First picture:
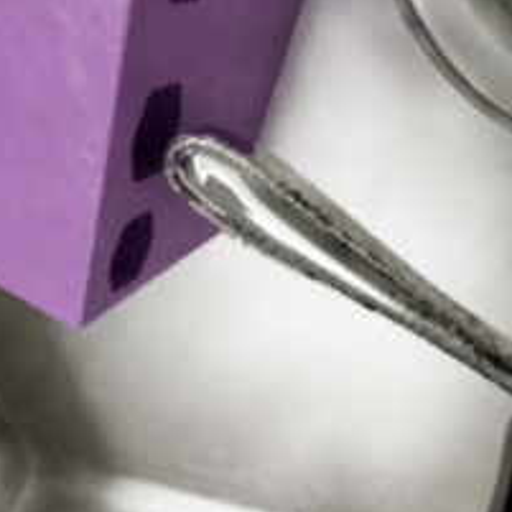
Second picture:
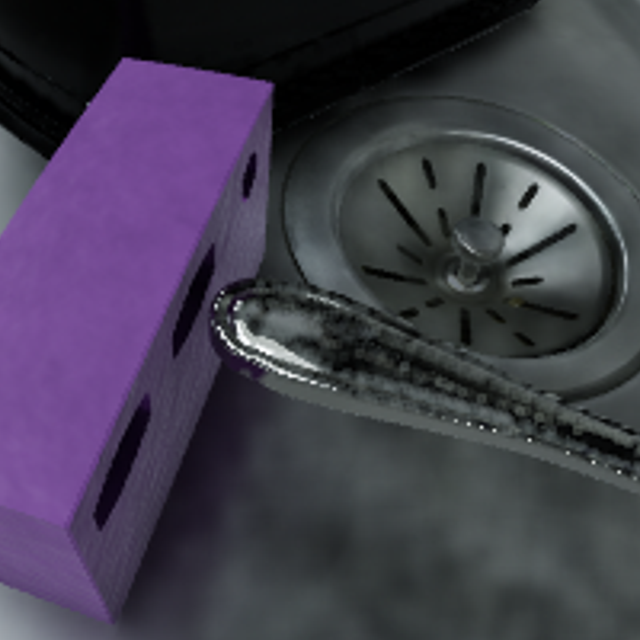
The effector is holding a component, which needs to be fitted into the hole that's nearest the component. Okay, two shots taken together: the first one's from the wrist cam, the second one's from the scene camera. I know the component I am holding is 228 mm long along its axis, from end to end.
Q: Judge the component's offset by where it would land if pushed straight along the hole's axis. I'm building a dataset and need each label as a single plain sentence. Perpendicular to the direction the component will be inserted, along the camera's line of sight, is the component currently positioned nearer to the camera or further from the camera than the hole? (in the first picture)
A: It is positioned further from the camera.

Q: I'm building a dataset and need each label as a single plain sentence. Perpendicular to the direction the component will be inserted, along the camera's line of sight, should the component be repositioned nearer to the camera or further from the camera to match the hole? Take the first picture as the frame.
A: It should be repositioned nearer to the camera.

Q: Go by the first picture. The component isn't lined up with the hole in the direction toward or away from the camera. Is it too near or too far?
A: Too far

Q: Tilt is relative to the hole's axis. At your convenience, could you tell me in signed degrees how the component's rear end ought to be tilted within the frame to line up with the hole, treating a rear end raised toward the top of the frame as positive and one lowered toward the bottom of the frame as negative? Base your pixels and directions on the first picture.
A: +2°

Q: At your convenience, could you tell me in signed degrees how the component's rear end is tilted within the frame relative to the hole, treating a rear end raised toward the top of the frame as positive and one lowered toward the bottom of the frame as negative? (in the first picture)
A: -2°

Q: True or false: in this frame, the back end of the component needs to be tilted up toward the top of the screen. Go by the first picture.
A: True

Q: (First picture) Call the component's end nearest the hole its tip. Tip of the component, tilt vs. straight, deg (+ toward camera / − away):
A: 3°
